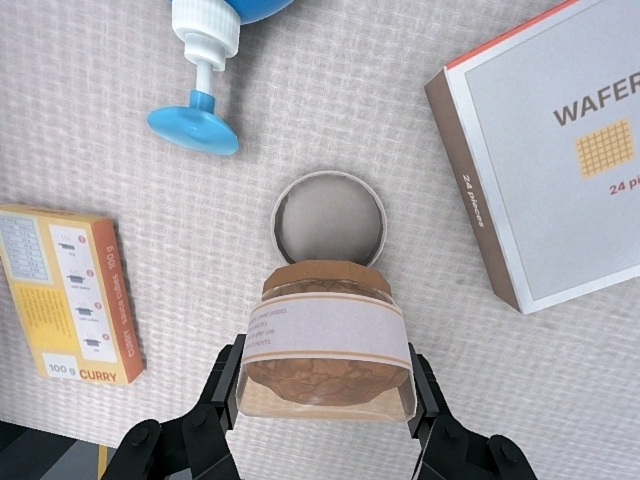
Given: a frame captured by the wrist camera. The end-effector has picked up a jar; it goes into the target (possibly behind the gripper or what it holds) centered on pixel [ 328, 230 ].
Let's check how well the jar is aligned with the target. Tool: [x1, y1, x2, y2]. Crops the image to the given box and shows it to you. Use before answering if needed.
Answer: [170, 130, 520, 480]
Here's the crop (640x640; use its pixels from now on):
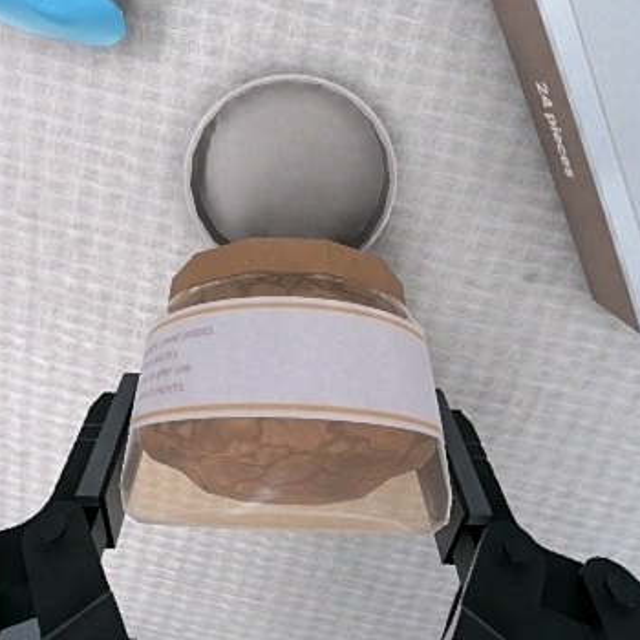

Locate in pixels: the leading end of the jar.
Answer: [286, 294]

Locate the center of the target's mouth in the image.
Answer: [289, 183]

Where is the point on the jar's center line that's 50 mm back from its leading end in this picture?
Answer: [283, 467]

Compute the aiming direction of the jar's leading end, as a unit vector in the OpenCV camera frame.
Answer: [0.03, -0.81, 0.59]

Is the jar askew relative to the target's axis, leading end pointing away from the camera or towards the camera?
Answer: towards

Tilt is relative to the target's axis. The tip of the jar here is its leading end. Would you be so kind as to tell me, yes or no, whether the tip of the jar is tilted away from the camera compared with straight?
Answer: No

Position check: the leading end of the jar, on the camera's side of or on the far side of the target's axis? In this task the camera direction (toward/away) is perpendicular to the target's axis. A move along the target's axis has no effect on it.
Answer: far side

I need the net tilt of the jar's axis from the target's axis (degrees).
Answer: 39 degrees
